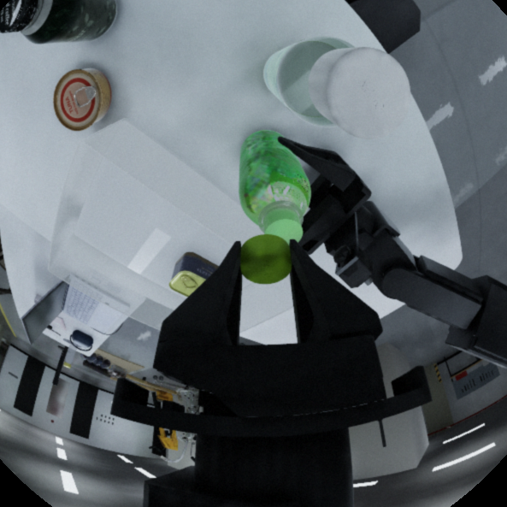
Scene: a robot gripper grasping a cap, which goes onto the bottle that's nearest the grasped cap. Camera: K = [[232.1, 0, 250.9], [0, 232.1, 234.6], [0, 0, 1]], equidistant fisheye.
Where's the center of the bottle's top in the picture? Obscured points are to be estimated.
(283, 234)
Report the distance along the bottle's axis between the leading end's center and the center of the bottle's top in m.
0.0154 m
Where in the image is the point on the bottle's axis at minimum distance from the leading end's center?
(287, 251)
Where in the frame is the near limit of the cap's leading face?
(261, 234)
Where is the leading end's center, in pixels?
(265, 252)
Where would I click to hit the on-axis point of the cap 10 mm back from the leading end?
(266, 265)
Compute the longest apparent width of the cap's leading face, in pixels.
50 px
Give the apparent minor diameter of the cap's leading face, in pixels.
34 px
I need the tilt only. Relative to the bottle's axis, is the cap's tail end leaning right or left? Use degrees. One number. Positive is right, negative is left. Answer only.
-1
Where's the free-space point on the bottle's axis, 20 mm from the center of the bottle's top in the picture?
(288, 256)
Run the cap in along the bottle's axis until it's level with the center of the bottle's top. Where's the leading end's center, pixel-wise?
(263, 235)
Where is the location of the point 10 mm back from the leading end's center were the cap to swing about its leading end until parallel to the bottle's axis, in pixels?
(266, 265)
